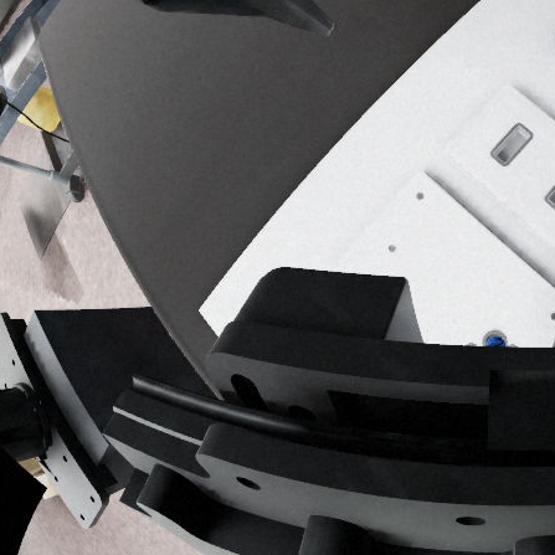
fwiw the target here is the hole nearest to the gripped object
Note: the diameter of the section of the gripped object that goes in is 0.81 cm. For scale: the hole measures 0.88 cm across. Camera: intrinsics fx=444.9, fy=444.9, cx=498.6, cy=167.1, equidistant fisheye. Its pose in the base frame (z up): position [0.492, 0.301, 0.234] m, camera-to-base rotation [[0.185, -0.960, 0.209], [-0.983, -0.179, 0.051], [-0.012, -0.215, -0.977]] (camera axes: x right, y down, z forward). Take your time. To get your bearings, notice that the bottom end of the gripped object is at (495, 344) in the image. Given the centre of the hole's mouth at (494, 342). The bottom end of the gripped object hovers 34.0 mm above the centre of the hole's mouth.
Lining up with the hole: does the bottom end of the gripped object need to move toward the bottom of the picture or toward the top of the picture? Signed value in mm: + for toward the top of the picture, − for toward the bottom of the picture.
-5

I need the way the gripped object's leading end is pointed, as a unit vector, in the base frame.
[0.13, -0.02, -0.99]

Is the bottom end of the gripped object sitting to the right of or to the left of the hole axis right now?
Right

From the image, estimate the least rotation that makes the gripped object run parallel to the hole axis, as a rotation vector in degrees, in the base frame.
[1, 8, 0]

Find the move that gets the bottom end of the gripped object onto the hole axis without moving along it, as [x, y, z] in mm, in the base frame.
[-5.1, 0.2, 0.0]
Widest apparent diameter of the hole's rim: 18 px
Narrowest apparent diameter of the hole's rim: 17 px
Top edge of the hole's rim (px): (494, 333)
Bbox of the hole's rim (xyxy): [485, 333, 503, 350]
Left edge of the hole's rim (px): (485, 342)
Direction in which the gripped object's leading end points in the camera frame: [0.06, 0.09, 0.99]
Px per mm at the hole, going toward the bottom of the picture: 2.0
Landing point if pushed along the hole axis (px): (497, 332)
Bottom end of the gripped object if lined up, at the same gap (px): (493, 356)
